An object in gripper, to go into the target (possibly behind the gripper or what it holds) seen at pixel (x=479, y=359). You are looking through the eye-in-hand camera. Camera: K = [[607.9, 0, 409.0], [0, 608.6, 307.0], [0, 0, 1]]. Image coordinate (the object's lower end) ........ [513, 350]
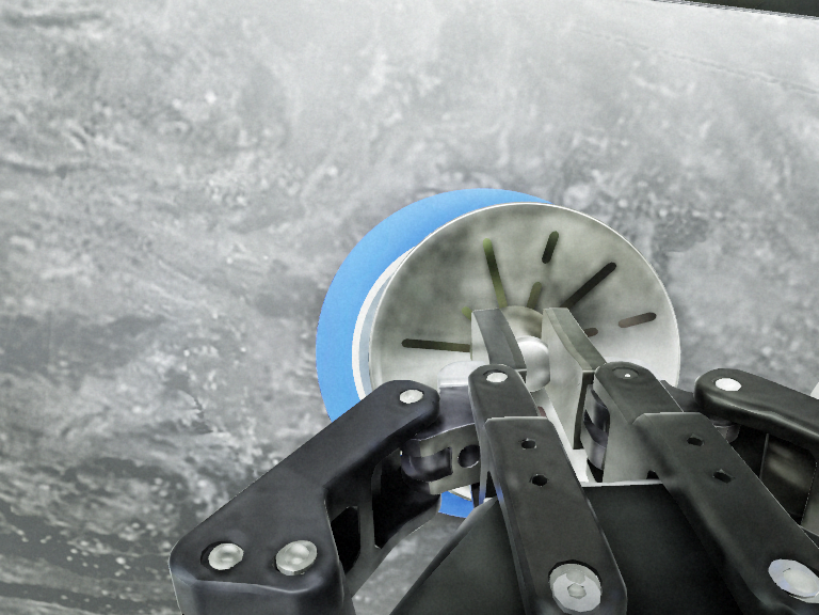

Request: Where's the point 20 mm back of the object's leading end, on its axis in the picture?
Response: [524, 359]

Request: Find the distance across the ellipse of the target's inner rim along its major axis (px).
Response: 247 px

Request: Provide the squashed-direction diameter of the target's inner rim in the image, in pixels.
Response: 240 px

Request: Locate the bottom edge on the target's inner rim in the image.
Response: [477, 477]

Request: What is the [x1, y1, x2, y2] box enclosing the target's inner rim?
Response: [358, 235, 605, 477]

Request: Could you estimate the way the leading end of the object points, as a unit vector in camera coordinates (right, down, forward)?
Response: [0.02, -0.06, 1.00]

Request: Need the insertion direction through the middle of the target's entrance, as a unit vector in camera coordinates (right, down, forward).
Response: [0.11, -0.12, 0.99]

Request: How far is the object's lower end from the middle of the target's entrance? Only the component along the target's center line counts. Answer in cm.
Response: Hard to tell when looking along the axis: roughly 0 to 0.9 cm. A look from the side would settle it.

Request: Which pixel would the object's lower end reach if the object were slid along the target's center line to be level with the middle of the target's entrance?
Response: [512, 347]

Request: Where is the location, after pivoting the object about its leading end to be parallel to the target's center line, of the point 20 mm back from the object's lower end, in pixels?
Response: [517, 364]

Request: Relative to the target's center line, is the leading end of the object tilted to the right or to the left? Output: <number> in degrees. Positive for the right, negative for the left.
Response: -5

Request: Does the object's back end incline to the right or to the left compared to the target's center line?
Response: right

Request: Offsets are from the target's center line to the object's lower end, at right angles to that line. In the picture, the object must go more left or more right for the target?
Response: More left

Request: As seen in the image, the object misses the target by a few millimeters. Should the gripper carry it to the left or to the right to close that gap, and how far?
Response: To the left, 10 mm

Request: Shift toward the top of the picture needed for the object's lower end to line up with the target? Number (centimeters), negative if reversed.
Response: -0.4

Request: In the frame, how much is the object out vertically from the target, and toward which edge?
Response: 4 mm, toward the top edge

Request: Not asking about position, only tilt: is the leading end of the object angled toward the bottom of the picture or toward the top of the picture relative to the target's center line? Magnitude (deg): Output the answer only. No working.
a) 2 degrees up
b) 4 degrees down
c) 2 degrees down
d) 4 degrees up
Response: b

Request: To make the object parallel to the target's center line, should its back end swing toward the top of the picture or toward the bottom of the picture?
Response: down
